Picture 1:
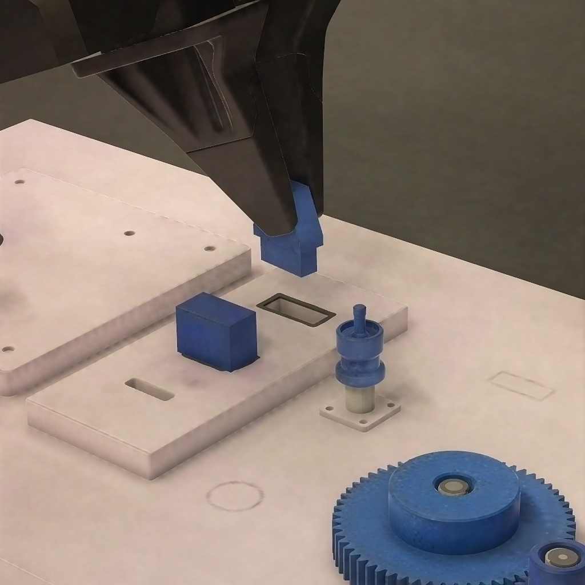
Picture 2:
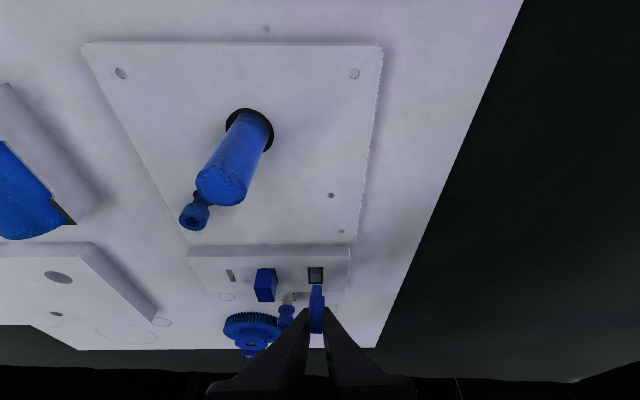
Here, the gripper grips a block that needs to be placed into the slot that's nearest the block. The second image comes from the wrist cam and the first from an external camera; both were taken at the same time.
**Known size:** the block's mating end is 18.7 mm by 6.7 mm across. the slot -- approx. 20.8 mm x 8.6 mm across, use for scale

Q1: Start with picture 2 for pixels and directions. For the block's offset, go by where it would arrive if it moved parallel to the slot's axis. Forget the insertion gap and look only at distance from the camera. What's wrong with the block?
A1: Too close to the camera.

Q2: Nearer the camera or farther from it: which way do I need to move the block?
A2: Farther from it.

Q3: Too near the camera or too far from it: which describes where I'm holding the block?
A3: Too near the camera.

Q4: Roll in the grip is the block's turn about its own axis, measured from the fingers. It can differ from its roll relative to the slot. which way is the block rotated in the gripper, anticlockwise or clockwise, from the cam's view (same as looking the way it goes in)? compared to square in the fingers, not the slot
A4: clockwise

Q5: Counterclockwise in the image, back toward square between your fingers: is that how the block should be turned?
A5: Yes

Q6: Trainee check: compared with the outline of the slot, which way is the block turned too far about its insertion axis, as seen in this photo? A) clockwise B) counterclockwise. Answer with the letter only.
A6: A

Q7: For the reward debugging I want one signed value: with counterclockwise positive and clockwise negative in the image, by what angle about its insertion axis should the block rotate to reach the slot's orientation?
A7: 8°

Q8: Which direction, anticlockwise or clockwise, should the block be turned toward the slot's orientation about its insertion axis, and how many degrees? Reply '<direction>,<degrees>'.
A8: anticlockwise,8
